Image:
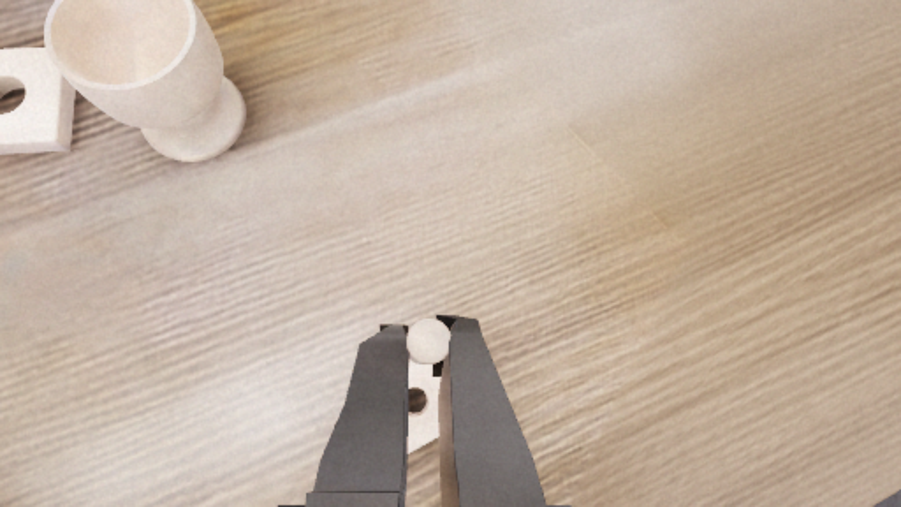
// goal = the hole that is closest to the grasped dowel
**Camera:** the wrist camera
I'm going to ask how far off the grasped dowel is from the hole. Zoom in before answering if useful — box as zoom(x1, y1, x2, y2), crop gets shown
zoom(330, 260, 510, 440)
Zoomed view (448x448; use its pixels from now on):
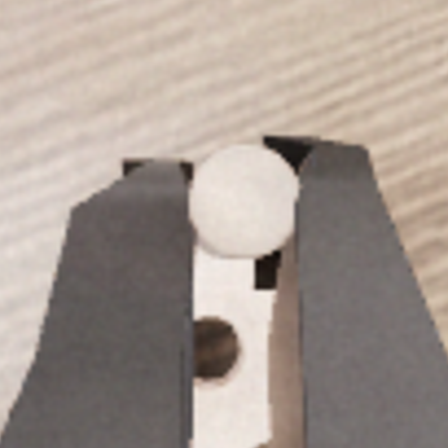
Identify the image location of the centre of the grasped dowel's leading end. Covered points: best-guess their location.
(224, 219)
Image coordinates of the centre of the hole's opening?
(209, 352)
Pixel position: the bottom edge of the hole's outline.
(208, 389)
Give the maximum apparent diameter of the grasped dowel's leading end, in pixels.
78
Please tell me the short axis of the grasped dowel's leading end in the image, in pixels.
76
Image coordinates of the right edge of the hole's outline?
(244, 351)
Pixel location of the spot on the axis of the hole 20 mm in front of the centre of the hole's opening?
(210, 358)
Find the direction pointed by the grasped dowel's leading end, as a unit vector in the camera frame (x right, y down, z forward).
[-0.08, 0.23, 0.97]
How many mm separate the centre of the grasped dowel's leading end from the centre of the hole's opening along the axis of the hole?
Can't tell exactly from nearly end-on: about 27 to 46 mm. A look from the side would settle it.
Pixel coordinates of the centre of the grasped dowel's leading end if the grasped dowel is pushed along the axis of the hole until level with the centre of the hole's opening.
(220, 234)
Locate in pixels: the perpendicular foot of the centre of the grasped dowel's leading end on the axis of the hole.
(211, 365)
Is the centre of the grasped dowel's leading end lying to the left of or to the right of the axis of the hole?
Right
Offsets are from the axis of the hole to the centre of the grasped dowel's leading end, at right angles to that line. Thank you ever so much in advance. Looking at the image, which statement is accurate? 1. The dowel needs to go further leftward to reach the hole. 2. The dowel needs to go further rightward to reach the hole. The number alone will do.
1
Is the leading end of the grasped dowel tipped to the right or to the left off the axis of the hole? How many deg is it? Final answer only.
0 deg
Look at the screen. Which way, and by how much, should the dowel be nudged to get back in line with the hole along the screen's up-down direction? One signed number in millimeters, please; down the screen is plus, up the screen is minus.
+16.4 mm
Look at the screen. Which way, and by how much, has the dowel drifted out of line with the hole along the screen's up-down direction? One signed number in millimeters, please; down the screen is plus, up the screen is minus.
-16.4 mm
